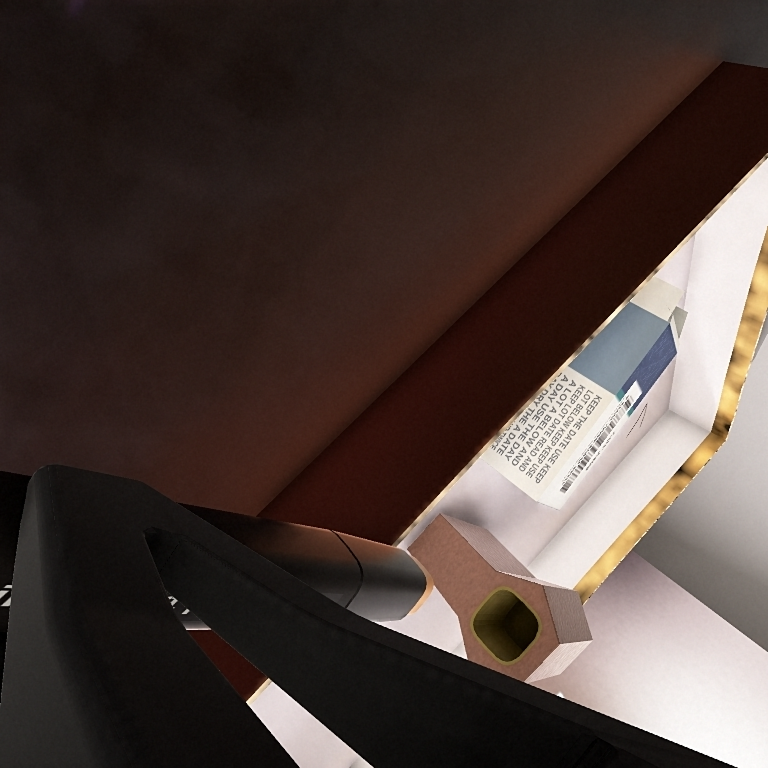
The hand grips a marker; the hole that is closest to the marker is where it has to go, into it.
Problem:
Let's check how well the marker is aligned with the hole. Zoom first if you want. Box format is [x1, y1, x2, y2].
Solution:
[190, 308, 650, 768]
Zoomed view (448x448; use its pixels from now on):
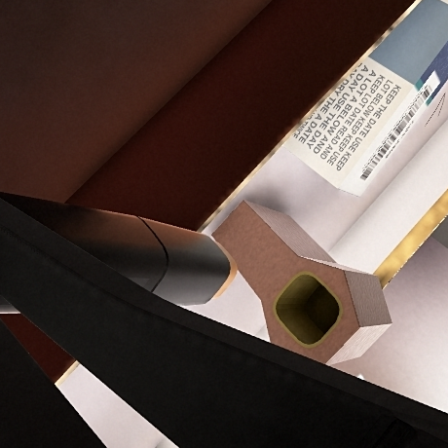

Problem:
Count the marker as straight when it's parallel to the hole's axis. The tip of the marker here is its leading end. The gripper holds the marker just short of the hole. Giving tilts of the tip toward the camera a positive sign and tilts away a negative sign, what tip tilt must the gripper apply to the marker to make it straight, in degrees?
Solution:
-5.2°

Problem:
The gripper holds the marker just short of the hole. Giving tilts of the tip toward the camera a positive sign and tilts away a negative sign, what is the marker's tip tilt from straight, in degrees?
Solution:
+5.2°

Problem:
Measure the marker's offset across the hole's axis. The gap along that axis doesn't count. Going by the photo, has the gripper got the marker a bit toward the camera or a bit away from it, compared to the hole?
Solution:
A bit toward the camera, 11.8 mm.

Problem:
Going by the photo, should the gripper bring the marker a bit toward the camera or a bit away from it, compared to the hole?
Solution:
A bit away from the camera, 11.8 mm.

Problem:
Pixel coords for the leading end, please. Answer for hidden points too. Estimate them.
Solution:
[214, 269]

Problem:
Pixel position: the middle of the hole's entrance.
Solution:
[306, 308]

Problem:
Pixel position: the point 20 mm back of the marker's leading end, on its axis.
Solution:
[161, 265]

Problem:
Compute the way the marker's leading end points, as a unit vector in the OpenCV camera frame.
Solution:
[0.55, 0.29, 0.79]

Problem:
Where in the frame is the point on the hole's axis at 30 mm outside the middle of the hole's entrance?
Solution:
[277, 309]

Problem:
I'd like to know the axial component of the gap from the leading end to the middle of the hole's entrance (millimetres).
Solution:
101.0

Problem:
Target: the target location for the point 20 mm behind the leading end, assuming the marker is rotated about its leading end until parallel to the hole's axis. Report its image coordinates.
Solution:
[169, 264]

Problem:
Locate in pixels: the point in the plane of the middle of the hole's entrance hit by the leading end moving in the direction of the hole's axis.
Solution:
[339, 283]

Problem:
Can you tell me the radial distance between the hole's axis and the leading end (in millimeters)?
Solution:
14.9
